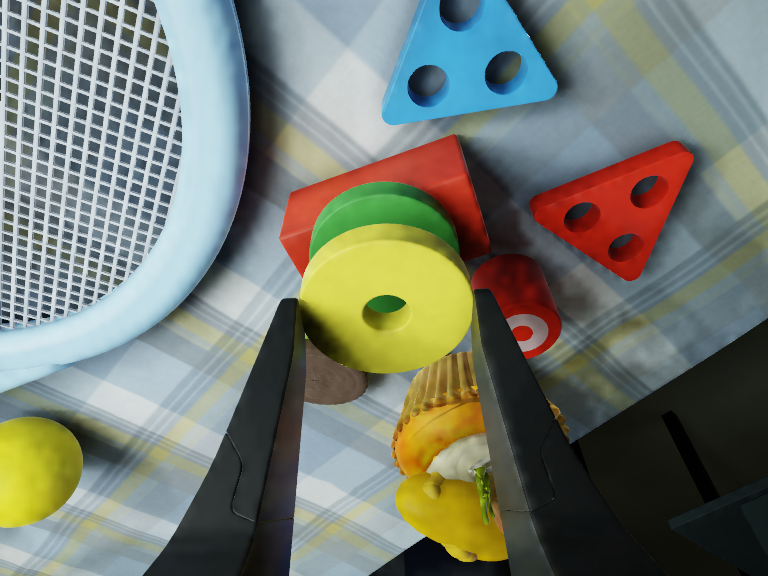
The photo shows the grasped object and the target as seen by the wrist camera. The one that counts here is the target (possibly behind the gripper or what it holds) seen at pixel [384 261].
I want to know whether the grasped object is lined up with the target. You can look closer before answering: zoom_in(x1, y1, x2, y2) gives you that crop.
zoom_in(210, 80, 530, 400)
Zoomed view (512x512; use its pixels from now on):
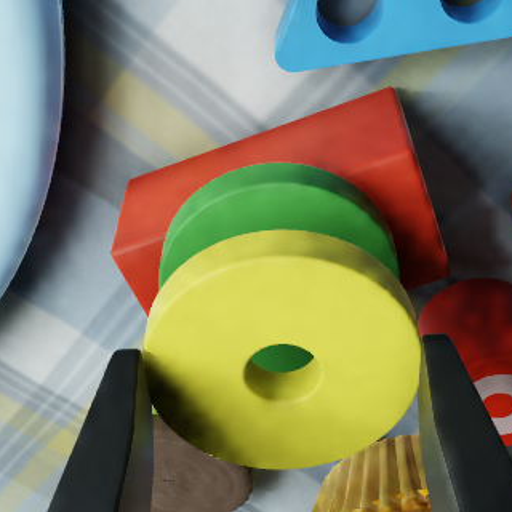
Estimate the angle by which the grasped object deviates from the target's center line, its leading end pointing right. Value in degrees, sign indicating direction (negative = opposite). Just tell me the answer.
0
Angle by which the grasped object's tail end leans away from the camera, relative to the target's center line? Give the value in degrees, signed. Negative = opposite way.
0
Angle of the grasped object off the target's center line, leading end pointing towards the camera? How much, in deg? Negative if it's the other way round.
0
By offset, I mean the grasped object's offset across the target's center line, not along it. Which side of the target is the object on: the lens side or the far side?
the lens side
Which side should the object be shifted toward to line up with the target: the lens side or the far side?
the far side
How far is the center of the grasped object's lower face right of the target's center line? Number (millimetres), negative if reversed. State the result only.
0.3
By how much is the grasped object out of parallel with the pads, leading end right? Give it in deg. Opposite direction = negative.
0
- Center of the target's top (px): [279, 290]
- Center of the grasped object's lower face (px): [281, 343]
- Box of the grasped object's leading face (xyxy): [147, 227, 416, 438]
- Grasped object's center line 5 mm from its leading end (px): [282, 363]
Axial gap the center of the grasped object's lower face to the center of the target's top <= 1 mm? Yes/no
No
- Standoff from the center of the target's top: 19.0 mm
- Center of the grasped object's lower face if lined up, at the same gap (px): [280, 358]
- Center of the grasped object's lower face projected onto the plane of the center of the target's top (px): [280, 276]
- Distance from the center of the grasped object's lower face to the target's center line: 3.2 mm
